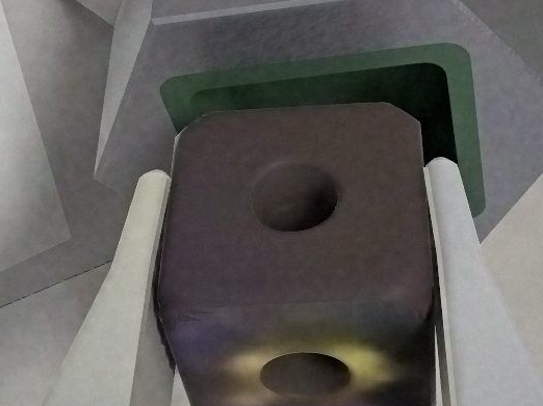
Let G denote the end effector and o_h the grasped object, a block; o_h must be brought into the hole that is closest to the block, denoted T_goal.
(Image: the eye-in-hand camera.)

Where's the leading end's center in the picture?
x=307, y=176

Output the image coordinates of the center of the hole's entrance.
x=334, y=154

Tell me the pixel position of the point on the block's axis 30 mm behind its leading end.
x=305, y=349

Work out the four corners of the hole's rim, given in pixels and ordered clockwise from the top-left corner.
x=184, y=91, x=444, y=59, x=463, y=208, x=242, y=231

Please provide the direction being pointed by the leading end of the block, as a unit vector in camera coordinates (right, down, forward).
[-0.01, -0.74, 0.67]

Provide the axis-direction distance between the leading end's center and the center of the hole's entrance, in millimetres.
7 mm

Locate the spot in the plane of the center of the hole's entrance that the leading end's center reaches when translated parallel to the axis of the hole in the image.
x=307, y=141

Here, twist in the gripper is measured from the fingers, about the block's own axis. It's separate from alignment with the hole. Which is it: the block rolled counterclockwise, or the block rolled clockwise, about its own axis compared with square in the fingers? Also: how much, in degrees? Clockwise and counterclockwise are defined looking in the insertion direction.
Counterclockwise, 1°

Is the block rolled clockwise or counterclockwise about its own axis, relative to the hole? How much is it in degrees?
Clockwise, 5°

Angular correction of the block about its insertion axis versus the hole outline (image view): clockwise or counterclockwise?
counterclockwise

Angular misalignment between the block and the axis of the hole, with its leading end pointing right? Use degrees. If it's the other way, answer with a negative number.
+1

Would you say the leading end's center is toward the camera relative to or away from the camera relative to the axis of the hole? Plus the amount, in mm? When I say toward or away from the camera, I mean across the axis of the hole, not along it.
Toward, 3 mm

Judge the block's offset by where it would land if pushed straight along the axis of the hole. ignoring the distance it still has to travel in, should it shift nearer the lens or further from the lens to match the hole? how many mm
further from the lens, 3 mm

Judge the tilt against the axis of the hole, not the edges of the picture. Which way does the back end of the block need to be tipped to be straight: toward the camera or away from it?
The back end needs to be tipped away from the camera.

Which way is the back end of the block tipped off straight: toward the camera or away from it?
The back end is tipped toward the camera.

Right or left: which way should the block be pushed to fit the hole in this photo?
It should be pushed to the right.

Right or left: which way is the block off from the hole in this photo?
It's off to the left.

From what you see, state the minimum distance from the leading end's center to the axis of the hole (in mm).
5 mm
